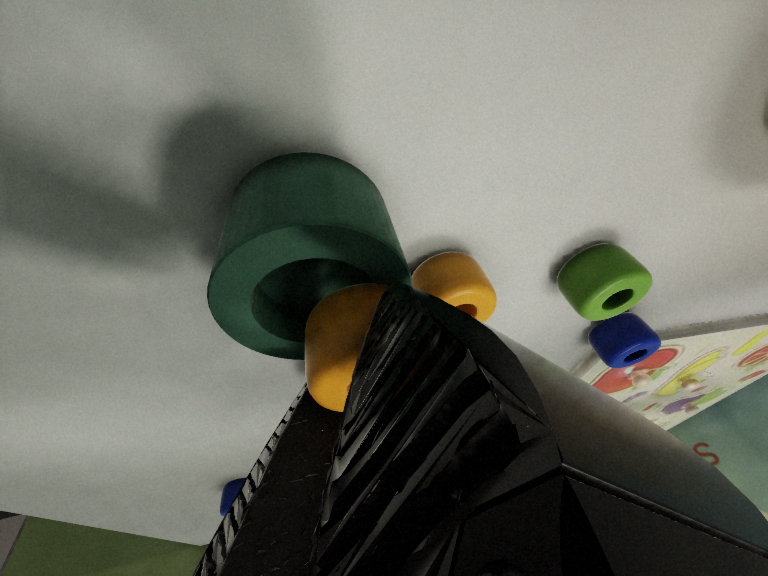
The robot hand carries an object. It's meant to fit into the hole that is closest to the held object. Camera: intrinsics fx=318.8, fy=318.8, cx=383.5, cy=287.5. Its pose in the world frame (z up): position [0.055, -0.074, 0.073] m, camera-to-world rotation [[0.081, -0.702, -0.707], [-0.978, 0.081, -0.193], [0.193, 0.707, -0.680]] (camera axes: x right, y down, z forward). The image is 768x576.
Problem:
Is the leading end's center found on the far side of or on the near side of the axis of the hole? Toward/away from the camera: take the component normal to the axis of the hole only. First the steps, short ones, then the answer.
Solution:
Leading end at [361, 317], hole at [317, 306]
Gap along the axis ≈ 0.2 mm
Pushed straight in, it lands at [361, 316]
Its miss has a component of 16.7 px to the far side
Scale that way ≈ 2.67 px/mm
Offset = 16.7 / 2.67 = 6.3 mm
Answer: Far side
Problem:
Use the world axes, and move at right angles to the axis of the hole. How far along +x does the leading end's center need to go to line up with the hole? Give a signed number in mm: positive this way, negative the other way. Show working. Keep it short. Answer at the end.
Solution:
Move right ≈ -10.1 mm, along [0.07, -1.00, 0.00]
Move to the far side ≈ -6.2 mm, along [-1.00, -0.07, 0.00]
x: -10.1 × 0.07 + -6.2 × -1.0 = 5.5 mm
Answer: +5.5
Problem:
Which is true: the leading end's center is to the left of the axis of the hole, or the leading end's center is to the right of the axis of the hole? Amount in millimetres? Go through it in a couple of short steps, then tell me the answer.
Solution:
Leading end at [361, 317], hole at [317, 306]
Gap along the axis ≈ 0.2 mm
Pushed straight in, it lands at [361, 316]
Its miss has a component of 42.2 px right
Scale that way ≈ 4.17 px/mm
Offset = 42.2 / 4.17 = 10.1 mm
Answer: Right, 10.1 mm
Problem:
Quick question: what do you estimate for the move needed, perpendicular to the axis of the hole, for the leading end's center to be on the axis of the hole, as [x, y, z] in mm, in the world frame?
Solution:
[5.5, 10.5, 0.0]
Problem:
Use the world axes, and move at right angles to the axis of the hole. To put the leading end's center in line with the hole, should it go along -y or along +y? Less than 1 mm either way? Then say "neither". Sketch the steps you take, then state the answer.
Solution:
Move right ≈ -10.1 mm, along [0.07, -1.00, 0.00]
Move to the far side ≈ -6.2 mm, along [-1.00, -0.07, 0.00]
y: -10.1 × -1.0 + -6.2 × -0.07 = 10.5 mm
Answer: +y
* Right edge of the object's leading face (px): [413, 310]
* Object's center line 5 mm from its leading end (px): [364, 333]
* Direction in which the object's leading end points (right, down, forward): [-0.18, -0.72, 0.67]
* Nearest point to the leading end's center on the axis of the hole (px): [317, 306]
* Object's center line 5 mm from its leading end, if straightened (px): [364, 333]
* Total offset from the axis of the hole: 11.9 mm
